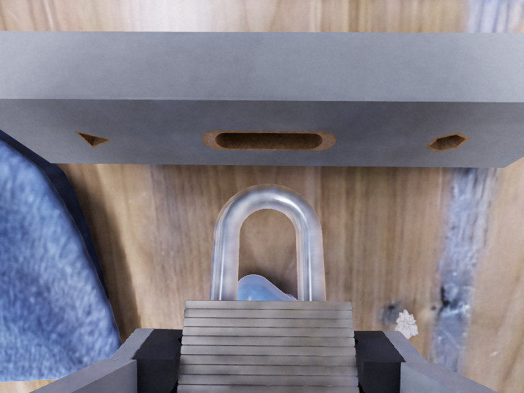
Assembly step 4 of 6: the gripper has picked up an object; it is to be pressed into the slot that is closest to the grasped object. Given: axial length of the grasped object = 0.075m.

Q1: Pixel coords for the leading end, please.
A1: [267, 184]
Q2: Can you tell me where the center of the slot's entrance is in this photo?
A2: [268, 141]
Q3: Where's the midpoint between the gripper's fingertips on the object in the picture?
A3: [267, 351]
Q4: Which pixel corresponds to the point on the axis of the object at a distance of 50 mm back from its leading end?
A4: [267, 355]
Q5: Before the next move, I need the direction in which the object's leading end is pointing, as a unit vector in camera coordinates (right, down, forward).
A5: [0.01, -0.94, 0.35]
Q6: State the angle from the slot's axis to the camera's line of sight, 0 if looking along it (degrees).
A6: 60°
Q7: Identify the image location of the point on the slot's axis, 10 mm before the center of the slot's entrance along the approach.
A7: [268, 168]
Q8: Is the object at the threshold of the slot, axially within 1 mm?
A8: no
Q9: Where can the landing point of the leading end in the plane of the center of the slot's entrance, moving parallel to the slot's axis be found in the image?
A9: [268, 145]
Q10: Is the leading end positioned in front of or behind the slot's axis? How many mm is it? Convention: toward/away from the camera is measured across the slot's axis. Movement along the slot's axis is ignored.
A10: behind, 2.9 mm
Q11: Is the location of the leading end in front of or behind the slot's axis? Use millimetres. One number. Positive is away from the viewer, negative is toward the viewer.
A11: 2.9
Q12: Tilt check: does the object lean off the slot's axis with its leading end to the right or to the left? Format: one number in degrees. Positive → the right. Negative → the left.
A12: 0
